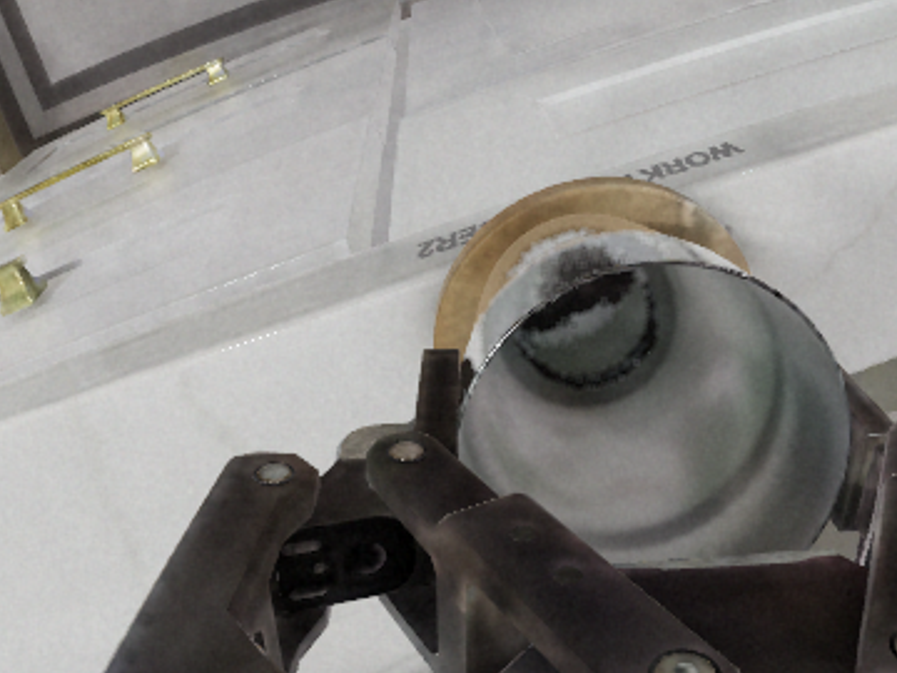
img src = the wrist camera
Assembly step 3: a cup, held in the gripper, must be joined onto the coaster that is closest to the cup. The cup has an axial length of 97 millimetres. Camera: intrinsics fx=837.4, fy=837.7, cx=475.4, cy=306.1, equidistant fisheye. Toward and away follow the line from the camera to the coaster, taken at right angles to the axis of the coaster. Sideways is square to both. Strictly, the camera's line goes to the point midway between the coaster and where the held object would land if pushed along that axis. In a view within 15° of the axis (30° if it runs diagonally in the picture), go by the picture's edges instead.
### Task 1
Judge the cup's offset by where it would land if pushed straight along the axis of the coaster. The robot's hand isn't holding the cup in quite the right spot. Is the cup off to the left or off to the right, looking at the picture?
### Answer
It's off to the left.
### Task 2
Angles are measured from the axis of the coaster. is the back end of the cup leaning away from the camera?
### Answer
no
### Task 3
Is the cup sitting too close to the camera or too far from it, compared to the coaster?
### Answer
Too close
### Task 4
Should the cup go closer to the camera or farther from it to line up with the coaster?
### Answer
Farther
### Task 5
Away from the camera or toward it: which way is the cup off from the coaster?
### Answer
toward
